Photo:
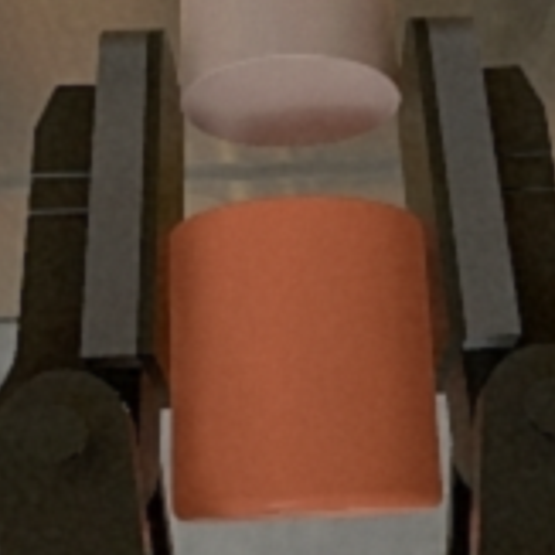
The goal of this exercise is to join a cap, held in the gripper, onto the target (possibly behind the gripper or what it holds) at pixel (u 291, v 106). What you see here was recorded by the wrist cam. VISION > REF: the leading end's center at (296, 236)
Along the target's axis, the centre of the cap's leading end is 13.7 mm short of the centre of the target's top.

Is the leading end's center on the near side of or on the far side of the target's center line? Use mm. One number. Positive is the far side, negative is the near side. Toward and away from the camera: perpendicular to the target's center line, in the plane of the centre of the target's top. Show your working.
Leading end at (296, 236), target at (291, 106)
Gap along the axis ≈ 13.7 mm
Pushed straight on, it lands at (292, 118)
Its miss has a component of 11.5 px to the far side
Scale that way ≈ 3.71 px/mm
Offset = 11.5 / 3.71 = 3.1 mm
Answer: 3.1
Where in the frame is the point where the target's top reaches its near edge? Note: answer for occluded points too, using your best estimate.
(289, 56)
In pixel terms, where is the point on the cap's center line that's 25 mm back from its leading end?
(306, 477)
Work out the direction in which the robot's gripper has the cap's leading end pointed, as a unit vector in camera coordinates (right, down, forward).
[-0.05, -0.94, 0.32]
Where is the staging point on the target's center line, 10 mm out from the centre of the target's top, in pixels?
(294, 193)
